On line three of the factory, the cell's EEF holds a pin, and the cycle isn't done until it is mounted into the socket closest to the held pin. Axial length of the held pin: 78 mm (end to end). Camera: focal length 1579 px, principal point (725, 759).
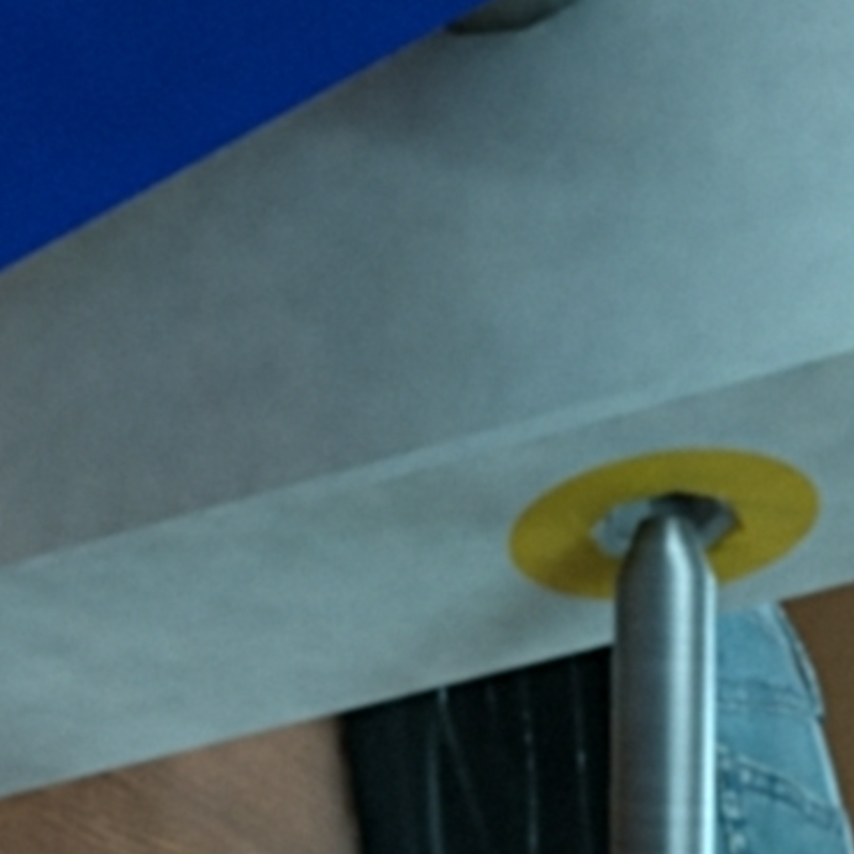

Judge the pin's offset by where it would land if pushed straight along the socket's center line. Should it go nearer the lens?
No

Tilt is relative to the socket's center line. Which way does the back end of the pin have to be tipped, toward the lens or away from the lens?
Toward the lens

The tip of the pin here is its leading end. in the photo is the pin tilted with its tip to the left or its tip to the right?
right

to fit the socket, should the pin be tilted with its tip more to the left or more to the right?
left

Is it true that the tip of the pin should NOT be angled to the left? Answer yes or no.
no
